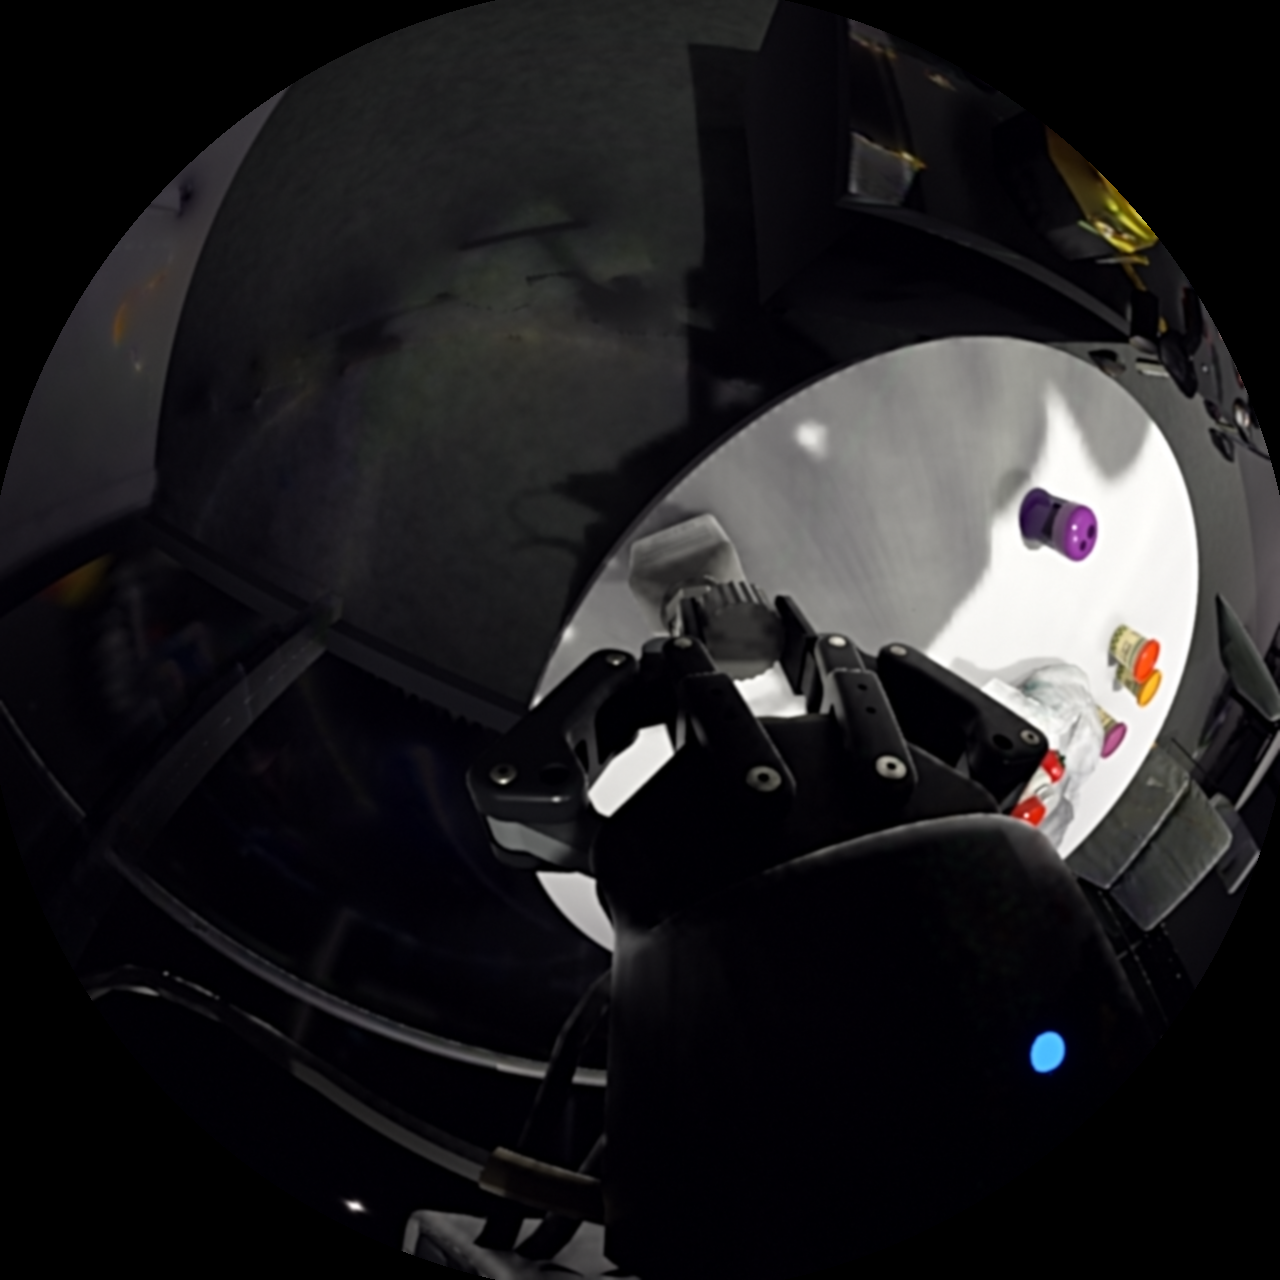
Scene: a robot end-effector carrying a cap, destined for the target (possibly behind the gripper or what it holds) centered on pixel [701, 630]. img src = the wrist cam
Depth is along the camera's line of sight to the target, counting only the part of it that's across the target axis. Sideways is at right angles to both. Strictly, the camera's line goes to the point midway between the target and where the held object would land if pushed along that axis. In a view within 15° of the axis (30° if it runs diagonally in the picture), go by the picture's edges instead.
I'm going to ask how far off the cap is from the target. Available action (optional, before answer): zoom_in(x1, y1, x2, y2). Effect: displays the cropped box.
zoom_in(630, 450, 850, 670)
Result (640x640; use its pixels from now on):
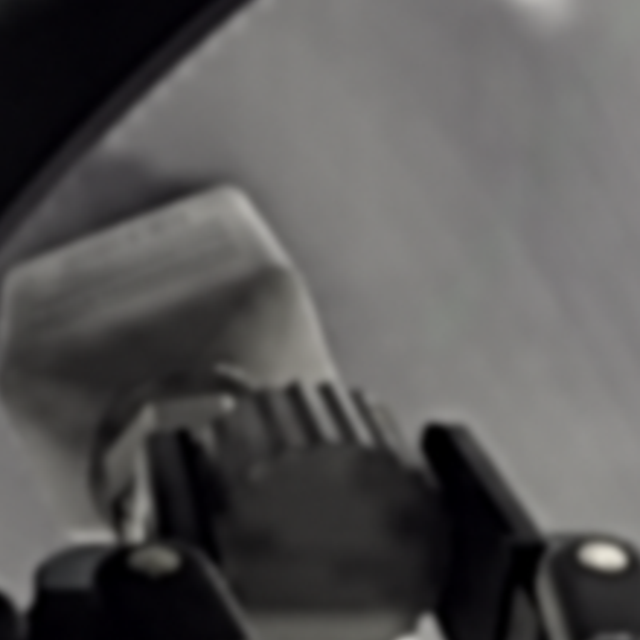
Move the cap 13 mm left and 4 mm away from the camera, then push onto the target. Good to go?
Yes. It's already straight, so go ahead.
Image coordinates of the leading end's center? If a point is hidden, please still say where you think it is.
(300, 496)
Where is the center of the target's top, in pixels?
(206, 526)
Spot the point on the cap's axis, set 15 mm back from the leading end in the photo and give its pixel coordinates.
(321, 550)
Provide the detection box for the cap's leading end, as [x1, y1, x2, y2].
[175, 378, 421, 604]
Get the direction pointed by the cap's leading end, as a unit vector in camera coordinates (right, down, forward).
[0.01, -0.47, 0.88]
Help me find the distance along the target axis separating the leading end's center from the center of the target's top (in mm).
9 mm
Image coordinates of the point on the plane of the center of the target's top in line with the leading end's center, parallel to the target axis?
(288, 468)
